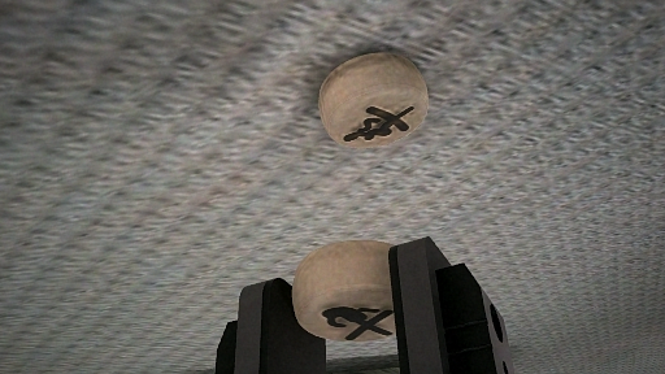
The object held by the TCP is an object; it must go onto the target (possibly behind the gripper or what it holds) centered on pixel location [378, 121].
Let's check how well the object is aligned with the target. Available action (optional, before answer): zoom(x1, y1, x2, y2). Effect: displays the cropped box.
zoom(80, 0, 430, 350)
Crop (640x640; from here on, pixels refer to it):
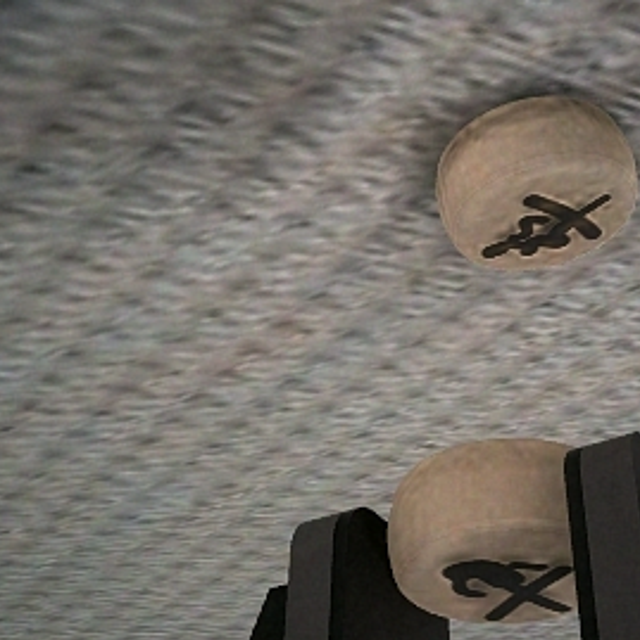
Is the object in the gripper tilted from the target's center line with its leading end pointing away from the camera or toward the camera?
away
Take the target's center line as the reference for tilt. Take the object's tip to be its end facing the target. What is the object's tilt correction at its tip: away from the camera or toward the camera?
The tip needs 8° toward the camera.
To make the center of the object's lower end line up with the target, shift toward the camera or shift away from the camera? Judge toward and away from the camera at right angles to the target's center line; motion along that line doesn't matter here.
away
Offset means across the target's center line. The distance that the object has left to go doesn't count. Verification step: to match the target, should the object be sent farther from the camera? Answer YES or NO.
YES
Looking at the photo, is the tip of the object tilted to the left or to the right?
To the right.
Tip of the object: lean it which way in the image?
Left
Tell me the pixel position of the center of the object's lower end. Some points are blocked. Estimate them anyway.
(505, 489)
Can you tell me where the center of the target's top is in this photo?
(545, 222)
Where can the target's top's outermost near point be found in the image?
(535, 166)
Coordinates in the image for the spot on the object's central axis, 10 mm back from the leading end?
(510, 576)
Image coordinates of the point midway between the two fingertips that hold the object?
(502, 573)
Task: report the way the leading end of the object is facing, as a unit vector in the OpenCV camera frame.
[-0.03, -0.81, 0.58]
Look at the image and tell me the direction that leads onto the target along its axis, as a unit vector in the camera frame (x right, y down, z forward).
[-0.19, -0.86, 0.48]
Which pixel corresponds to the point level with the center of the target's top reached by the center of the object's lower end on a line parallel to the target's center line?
(443, 222)
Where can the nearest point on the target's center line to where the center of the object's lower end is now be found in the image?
(618, 480)
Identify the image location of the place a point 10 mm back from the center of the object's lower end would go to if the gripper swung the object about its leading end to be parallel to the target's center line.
(526, 578)
